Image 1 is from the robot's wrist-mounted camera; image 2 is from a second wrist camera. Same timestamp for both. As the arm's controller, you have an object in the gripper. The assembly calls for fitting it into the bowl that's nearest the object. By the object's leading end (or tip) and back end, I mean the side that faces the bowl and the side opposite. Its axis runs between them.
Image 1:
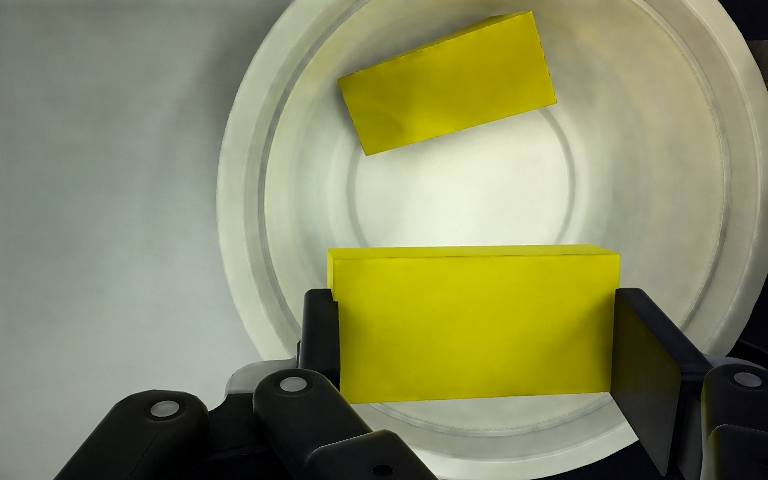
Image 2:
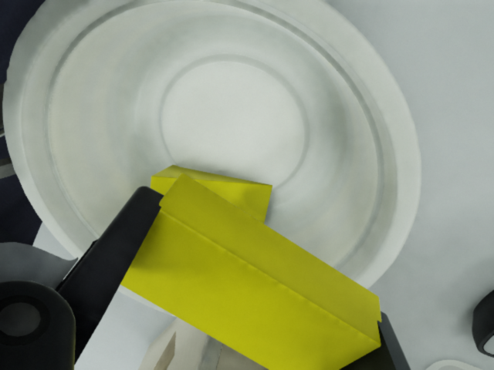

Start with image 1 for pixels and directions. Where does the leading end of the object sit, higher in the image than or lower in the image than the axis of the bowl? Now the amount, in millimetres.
19.2 mm lower
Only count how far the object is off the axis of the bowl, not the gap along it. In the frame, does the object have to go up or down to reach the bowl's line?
It has to go up in the frame.
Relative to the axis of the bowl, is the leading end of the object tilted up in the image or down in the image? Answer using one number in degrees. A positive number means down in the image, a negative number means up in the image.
1
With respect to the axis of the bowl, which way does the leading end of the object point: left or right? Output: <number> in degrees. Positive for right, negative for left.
-1
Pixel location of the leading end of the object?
(461, 312)
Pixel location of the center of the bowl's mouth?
(512, 207)
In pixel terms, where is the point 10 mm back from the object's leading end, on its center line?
(473, 322)
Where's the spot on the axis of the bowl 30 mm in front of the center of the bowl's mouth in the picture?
(550, 221)
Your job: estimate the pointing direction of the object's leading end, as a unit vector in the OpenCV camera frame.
[-0.15, -0.13, 0.98]
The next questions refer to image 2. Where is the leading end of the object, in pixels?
(254, 267)
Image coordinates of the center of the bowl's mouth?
(196, 198)
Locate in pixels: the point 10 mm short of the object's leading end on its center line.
(245, 296)
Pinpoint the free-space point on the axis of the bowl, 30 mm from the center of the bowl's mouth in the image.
(165, 254)
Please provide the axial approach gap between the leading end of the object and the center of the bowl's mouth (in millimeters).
35.3
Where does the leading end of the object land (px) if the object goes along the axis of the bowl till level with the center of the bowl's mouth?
(271, 195)
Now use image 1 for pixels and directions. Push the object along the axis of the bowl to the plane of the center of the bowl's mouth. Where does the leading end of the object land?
(431, 280)
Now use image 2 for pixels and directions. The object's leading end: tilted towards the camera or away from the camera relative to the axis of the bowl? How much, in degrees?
1° towards
